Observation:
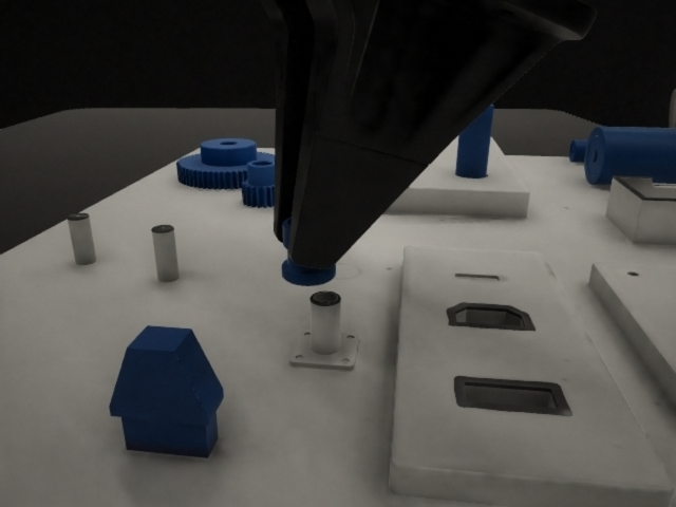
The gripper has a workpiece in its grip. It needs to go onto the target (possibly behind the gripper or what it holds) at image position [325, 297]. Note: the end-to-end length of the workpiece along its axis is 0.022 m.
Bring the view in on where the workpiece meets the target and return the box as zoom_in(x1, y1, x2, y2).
zoom_in(250, 230, 360, 340)
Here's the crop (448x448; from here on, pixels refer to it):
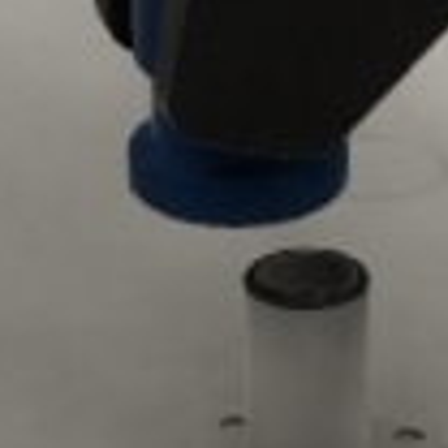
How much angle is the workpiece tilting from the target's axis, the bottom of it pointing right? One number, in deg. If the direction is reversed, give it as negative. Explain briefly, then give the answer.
Bottom at (238,184)
10 mm back along its center line: (236,41)
If it were straight, that would be at (236,42)
The difference has a component of 0.6 px right
At about 15.59 px/mm, that's 0.6 / 15.59 = 0.0 mm
Its upper end leans asin(0.0 / 10) = 0° that way
Answer: 0
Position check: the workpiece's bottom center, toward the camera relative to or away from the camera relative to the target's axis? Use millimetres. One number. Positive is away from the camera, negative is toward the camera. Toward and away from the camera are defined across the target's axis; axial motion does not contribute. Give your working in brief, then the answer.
Bottom at (238,184), target at (306,273)
Gap along the axis ≈ 5.6 mm
Pushed straight on, it lands at (240,261)
Its miss has a component of 13.2 px away from the camera
Scale that way ≈ 6.64 px/mm
Offset = 13.2 / 6.64 = 2.0 mm
Answer: +2.0
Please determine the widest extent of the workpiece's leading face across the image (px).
220
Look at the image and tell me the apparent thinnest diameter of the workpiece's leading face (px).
88
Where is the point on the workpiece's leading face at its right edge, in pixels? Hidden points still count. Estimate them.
(348,183)
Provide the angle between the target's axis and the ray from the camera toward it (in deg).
64
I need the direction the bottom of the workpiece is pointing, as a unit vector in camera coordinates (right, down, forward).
[-0.01, 0.93, 0.37]
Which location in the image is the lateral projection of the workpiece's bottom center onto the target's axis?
(305,196)
